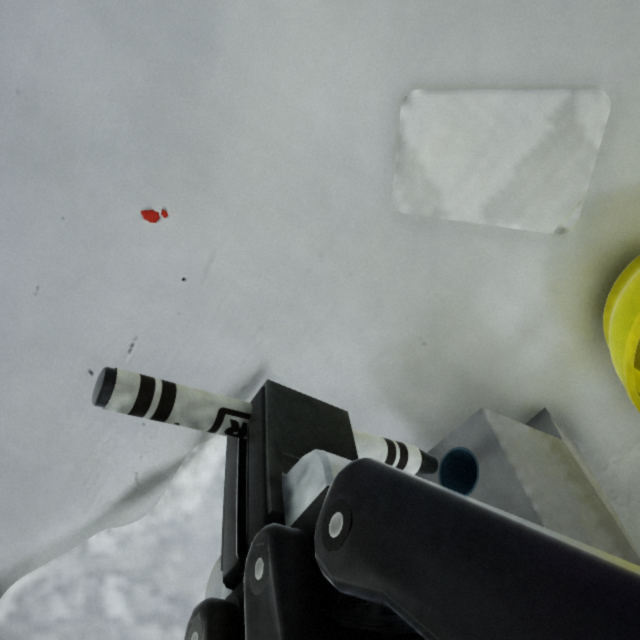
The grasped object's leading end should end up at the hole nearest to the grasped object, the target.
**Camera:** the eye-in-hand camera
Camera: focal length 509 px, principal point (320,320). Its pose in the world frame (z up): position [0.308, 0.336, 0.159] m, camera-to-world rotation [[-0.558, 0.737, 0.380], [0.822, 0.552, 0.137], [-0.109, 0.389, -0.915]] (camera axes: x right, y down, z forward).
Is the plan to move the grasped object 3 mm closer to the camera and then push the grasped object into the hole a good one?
Yes. It's already straight, so go ahead.

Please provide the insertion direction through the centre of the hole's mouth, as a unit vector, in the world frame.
[0.00, 0.91, -0.41]

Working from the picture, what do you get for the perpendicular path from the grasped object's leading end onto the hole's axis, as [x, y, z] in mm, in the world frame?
[-2.3, 1.0, 2.3]

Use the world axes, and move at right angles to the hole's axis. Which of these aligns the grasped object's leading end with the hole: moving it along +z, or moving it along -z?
+z

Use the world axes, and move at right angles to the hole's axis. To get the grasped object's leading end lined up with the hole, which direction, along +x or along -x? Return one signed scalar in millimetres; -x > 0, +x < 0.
2

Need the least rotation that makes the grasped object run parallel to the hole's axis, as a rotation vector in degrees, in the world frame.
[1, -1, -1]
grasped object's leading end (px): (433,465)
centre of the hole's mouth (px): (458,472)
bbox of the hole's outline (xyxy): [440, 449, 477, 496]
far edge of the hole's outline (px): (440,467)
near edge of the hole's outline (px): (476,478)
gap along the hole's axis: 6 mm
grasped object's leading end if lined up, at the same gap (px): (442,468)
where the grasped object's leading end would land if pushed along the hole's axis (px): (448,470)
